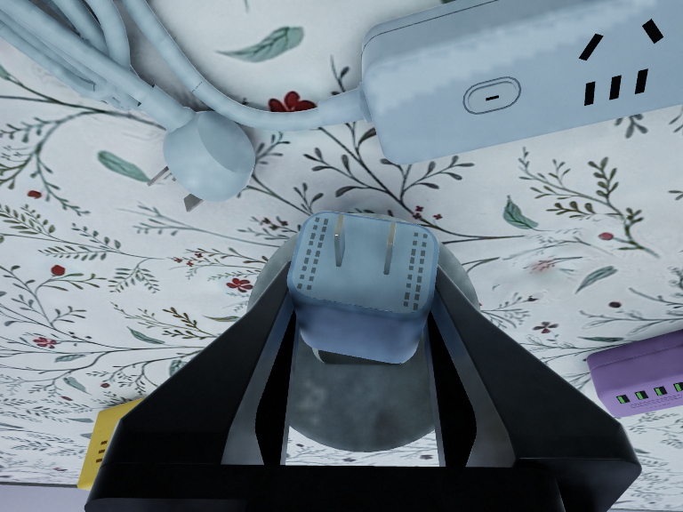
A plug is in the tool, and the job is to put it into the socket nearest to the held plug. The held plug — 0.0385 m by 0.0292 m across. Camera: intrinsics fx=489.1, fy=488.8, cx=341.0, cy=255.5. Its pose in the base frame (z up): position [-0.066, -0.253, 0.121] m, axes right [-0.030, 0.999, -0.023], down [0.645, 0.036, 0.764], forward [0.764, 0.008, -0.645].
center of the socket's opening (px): (362, 325)
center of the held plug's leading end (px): (362, 316)
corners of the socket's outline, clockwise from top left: (313, 286), (412, 287), (414, 365), (311, 364)
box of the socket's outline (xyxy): [311, 286, 414, 365]
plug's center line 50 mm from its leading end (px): (364, 238)
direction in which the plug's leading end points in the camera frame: [0.02, 0.49, 0.87]
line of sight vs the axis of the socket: 7°
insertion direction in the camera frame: [0.04, 0.25, 0.97]
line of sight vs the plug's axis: 22°
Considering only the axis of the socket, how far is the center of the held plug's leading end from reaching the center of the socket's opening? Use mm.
Can't tell exactly from nearly end-on: roughly 23 to 43 mm. A side view would help.
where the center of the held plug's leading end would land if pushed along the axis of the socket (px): (361, 325)
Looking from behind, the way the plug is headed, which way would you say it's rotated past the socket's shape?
Clockwise.
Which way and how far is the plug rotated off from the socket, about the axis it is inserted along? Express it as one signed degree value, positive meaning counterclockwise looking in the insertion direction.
-10°
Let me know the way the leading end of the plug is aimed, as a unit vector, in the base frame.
[0.98, 0.05, -0.19]
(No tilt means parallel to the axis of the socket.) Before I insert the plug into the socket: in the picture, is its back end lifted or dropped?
Lifted
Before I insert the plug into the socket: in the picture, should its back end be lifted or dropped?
Dropped
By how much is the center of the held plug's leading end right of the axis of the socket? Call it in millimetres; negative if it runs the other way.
0
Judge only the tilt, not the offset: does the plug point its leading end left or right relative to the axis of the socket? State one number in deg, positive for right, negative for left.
-1
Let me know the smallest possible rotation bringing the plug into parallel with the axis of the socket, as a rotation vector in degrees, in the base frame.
[-1, 14, 0]
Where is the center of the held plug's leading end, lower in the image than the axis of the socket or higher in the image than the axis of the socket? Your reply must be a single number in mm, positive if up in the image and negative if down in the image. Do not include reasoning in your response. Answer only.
0
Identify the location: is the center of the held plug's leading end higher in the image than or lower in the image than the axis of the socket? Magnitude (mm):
0 mm
